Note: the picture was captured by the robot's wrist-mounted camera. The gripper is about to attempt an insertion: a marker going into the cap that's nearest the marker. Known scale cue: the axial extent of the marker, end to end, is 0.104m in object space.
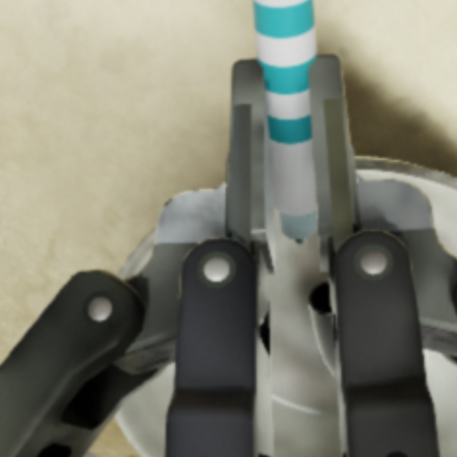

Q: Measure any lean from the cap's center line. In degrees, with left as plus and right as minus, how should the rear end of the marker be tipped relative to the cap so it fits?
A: +5°
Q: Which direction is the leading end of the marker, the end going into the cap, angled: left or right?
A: left
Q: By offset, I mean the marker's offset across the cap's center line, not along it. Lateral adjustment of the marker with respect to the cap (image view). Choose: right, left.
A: Right
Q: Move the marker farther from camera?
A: Yes
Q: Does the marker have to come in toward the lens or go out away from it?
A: out
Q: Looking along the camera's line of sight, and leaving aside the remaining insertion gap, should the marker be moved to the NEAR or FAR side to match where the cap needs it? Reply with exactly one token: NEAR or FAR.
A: FAR
